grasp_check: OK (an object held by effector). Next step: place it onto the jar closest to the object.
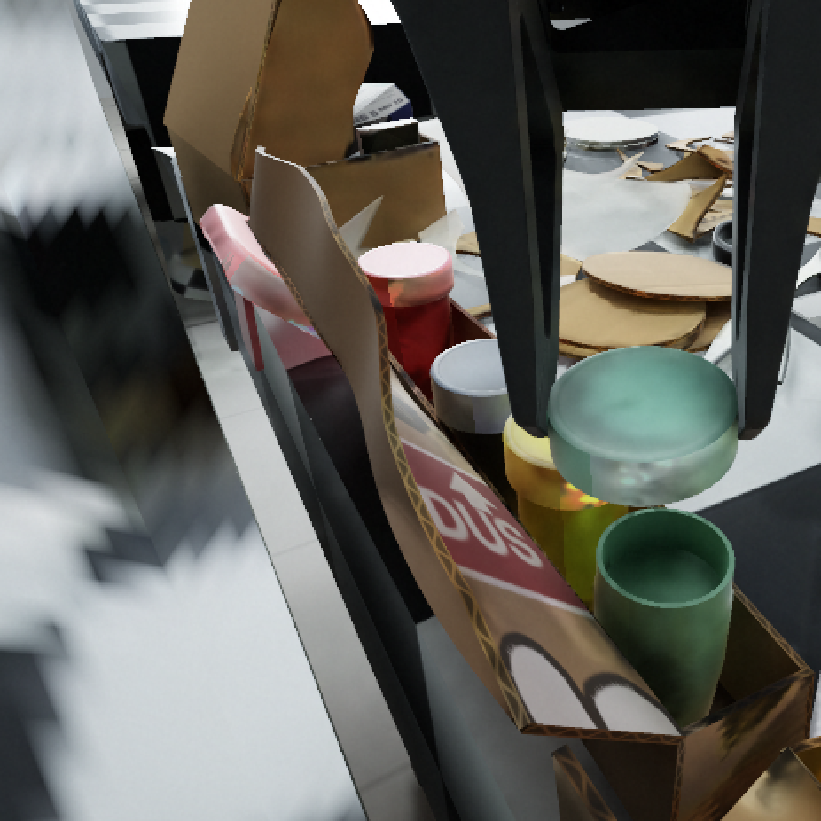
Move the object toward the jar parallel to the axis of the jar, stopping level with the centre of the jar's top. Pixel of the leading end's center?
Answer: (638, 555)
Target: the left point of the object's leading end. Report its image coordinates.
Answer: (551, 439)
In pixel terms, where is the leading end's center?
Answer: (643, 440)
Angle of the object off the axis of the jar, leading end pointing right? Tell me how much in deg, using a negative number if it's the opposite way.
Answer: 3.2
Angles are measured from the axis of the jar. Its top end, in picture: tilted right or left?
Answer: left
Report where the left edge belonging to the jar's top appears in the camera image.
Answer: (596, 549)
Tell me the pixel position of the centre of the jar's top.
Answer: (665, 553)
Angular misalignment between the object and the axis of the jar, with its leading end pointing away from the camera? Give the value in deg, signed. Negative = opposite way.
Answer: 4.0
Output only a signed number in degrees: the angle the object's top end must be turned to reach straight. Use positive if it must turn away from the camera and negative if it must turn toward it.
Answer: 4.0
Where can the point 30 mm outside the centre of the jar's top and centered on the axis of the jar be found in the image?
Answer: (674, 418)
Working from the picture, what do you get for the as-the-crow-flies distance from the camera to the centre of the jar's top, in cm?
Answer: 14.3 cm
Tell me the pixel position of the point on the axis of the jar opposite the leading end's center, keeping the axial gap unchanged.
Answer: (673, 439)
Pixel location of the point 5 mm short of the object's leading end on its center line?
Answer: (642, 416)
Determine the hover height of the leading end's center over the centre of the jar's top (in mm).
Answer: 25.9
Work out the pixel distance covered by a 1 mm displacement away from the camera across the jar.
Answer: 3.9
